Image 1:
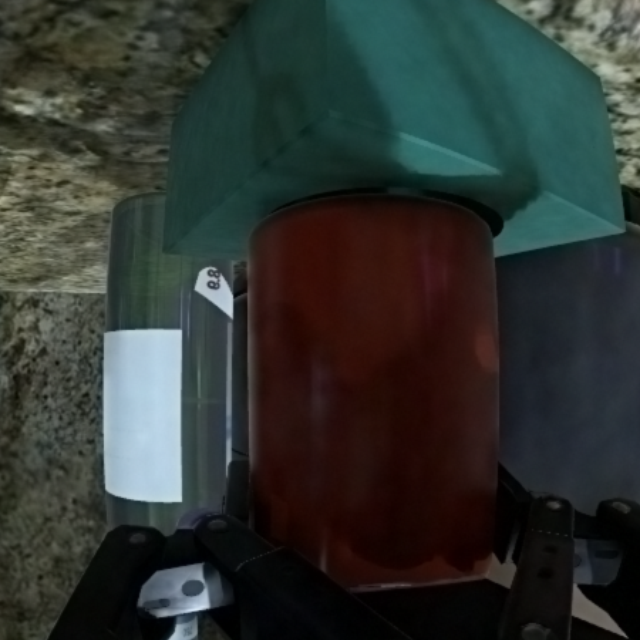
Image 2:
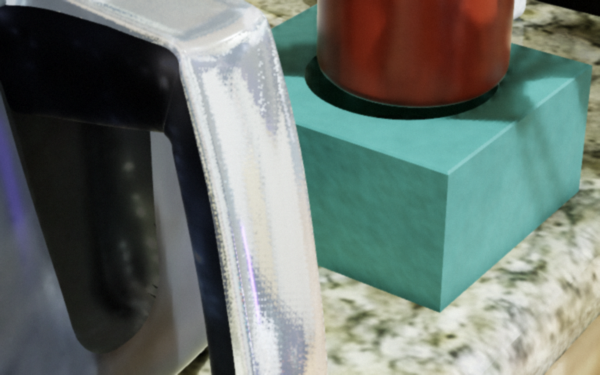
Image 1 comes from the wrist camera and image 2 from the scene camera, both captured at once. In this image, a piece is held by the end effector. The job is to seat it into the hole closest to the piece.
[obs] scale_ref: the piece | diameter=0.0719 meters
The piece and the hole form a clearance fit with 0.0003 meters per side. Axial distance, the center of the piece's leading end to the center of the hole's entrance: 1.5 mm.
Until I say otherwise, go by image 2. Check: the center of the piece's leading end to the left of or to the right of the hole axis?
right
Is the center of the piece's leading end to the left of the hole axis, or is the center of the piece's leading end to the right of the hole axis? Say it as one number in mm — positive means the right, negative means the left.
3.8
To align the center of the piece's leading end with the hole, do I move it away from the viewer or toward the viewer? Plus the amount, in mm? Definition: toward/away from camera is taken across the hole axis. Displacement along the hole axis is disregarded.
4.8 mm toward
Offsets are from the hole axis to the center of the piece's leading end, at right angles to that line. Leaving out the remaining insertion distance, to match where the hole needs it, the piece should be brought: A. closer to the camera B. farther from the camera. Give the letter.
A
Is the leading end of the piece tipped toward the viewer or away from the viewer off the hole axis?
away
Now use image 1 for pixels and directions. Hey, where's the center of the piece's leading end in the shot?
(369, 230)
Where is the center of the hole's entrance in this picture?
(384, 229)
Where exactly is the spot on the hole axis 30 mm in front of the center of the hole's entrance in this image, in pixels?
(384, 326)
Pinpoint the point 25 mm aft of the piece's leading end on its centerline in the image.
(372, 313)
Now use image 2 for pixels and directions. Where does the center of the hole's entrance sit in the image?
(401, 75)
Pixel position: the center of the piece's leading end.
(412, 67)
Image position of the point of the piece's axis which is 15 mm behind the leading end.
(413, 30)
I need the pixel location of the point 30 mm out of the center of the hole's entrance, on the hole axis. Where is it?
(404, 1)
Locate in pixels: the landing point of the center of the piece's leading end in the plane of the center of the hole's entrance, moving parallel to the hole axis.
(412, 70)
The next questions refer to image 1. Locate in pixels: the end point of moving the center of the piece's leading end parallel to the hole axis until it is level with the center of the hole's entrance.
(369, 225)
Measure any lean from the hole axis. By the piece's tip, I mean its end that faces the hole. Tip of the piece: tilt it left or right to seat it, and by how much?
Right by 2°
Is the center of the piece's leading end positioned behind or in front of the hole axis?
in front
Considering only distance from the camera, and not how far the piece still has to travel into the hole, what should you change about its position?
Move it farther from the camera
